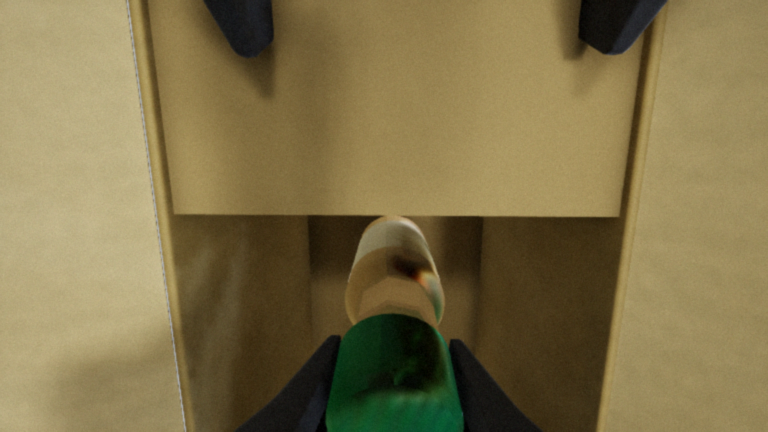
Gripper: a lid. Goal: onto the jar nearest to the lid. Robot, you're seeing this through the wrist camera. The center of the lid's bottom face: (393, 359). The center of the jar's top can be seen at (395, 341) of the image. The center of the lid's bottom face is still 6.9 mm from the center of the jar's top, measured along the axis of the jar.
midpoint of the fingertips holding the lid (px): (394, 353)
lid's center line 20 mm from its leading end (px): (392, 421)
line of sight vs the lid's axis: 42 degrees
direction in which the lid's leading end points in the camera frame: [0.04, -0.35, 0.94]
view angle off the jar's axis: 31 degrees
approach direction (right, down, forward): [0.04, -0.21, 0.98]
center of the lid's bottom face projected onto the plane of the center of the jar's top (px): (394, 346)
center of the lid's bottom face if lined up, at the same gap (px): (395, 354)

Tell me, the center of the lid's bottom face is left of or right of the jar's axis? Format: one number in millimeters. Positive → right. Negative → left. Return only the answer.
-0.3

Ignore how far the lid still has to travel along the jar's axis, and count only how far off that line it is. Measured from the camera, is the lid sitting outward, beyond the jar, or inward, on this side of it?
Outward

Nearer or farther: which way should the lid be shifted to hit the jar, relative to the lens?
Nearer

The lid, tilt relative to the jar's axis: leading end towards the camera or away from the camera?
towards

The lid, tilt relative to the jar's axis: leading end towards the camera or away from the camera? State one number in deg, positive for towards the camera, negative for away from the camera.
+8
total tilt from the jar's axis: 8 degrees
